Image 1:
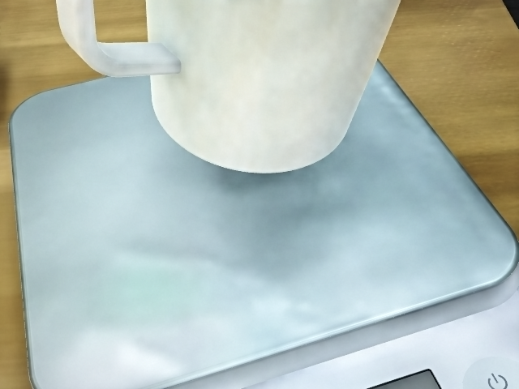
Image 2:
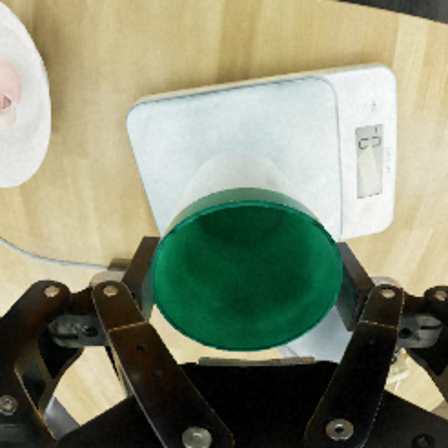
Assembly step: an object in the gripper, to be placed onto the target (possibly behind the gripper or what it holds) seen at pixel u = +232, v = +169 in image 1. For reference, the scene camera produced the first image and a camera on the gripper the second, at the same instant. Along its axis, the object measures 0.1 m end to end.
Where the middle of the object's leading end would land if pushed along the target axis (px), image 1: (256, 163)
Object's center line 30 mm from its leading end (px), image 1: (264, 26)
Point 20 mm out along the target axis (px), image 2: (240, 203)
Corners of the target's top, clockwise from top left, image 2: (119, 106), (334, 73), (342, 248), (171, 267)
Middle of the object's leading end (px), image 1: (251, 104)
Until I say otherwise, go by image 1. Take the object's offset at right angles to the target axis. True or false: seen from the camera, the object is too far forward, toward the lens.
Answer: False
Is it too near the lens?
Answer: No
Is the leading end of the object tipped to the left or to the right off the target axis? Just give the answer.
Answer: Left
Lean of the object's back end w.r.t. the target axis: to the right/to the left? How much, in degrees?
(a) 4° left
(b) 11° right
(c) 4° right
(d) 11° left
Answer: b
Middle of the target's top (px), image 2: (241, 188)
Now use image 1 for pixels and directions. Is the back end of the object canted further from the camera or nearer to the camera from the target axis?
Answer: Nearer
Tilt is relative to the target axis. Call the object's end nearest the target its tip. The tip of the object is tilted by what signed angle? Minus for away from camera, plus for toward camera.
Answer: -3°
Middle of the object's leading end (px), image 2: (238, 197)
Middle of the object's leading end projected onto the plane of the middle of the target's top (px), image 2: (239, 178)
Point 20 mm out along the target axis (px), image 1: (226, 125)
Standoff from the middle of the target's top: 26.3 mm
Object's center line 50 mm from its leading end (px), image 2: (241, 232)
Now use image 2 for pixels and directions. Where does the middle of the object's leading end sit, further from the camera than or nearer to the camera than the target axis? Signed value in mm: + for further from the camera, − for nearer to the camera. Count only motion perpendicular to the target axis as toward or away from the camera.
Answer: -8.9
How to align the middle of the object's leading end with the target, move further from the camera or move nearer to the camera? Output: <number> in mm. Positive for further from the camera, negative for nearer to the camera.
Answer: +8.9
